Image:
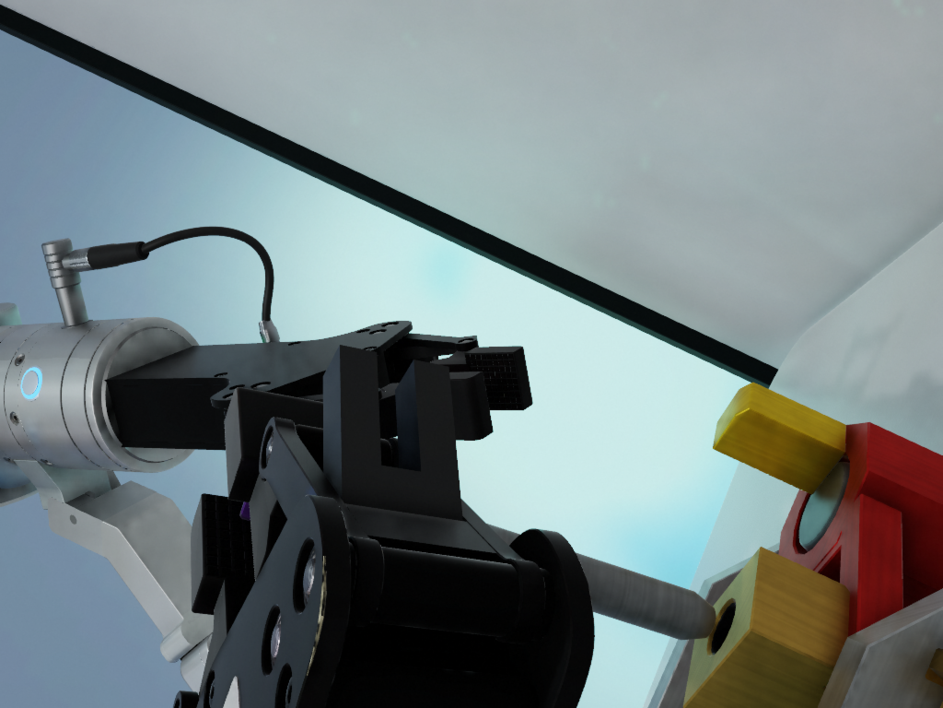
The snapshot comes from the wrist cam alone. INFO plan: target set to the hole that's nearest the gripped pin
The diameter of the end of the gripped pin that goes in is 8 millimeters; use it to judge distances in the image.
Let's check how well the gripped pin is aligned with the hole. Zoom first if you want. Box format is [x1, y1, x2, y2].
[520, 448, 780, 708]
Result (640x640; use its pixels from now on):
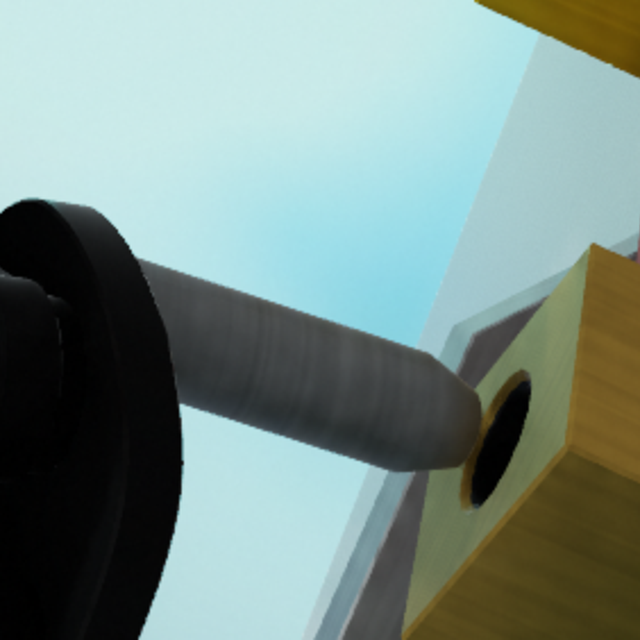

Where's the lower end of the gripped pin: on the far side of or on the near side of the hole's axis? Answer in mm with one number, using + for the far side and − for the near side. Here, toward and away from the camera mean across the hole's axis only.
-4.2

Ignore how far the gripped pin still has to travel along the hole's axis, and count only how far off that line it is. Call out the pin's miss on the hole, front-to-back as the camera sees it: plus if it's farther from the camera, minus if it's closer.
-4.2 mm

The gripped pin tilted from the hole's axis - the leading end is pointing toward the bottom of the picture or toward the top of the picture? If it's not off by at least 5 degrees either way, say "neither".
up

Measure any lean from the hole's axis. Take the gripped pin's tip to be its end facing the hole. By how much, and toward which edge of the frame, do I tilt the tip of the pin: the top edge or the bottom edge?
7.2° toward the bottom edge

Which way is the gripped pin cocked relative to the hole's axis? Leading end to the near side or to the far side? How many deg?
9.0 degrees to the far side

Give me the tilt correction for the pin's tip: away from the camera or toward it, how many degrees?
Toward the camera, 9.0°
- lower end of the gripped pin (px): [466, 430]
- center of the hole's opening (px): [496, 442]
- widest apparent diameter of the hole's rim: 134 px
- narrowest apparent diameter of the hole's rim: 35 px
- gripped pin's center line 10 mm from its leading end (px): [325, 384]
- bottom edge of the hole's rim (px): [469, 504]
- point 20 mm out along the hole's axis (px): [223, 311]
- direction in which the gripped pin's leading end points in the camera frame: [0.94, 0.33, 0.13]
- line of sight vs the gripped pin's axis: 67.2 degrees
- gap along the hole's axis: 3.2 mm
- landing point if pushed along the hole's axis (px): [511, 451]
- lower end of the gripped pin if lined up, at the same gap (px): [452, 421]
